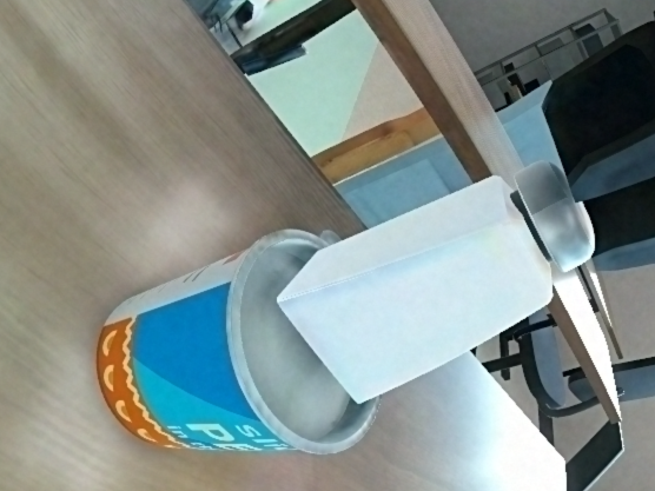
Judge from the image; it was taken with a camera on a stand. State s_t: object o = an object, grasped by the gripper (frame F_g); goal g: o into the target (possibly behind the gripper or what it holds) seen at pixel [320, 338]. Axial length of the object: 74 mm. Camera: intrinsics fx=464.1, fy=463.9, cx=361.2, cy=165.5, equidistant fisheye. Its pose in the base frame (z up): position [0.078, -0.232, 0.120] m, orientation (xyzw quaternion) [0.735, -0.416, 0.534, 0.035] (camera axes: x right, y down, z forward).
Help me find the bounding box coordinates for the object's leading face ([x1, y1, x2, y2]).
[273, 245, 381, 406]
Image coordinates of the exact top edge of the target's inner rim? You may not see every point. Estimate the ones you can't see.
[293, 238]
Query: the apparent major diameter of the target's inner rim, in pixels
208
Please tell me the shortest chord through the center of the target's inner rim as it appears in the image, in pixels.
132
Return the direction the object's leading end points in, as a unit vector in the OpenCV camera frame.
[-0.80, 0.48, 0.34]
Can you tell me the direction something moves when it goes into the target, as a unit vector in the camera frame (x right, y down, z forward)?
[-0.81, 0.39, 0.43]
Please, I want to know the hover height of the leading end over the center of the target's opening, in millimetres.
5.3
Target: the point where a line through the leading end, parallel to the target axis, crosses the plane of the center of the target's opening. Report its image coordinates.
[320, 326]
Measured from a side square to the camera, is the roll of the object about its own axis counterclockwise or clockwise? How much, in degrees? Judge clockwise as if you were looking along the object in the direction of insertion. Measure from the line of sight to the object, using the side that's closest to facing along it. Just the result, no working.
24° counterclockwise
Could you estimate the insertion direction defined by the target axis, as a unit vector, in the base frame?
[0.00, 0.00, -1.00]
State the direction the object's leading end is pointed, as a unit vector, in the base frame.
[-0.12, -0.02, -0.99]
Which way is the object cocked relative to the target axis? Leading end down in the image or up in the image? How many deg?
6° down
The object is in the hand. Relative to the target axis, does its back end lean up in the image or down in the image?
Up
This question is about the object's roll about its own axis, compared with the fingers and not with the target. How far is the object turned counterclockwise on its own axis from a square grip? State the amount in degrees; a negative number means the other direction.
-33
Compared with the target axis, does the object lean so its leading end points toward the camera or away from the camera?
Toward
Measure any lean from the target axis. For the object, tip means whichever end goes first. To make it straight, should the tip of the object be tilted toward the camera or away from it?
The tip should be tilted 3° away from the camera.
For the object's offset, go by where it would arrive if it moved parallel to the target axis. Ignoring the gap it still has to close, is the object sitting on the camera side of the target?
No
